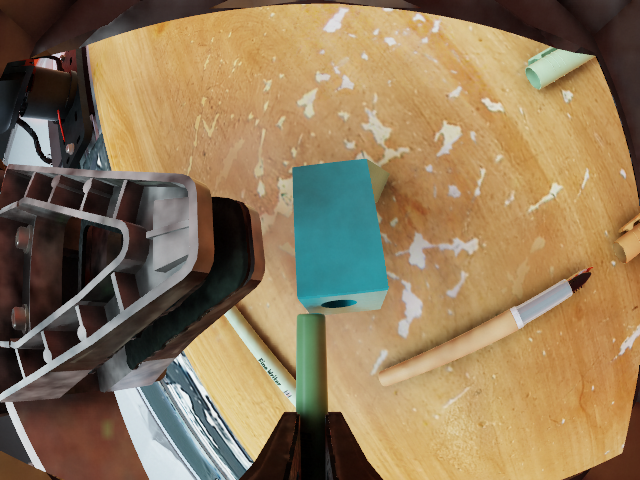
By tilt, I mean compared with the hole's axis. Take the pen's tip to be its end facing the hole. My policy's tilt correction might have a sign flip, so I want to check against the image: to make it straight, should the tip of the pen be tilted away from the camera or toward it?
The tip should be tilted away from the camera.

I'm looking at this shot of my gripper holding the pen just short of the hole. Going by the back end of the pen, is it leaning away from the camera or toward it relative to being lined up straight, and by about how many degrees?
Away from the camera, 9°

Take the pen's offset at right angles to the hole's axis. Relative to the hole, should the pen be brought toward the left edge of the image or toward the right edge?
It should be brought toward the right edge.

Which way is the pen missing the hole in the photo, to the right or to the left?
It's missing it to the left.

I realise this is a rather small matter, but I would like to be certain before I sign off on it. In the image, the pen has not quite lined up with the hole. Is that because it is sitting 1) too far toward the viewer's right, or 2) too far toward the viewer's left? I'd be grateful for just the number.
2

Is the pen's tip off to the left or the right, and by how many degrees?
The right, 4°
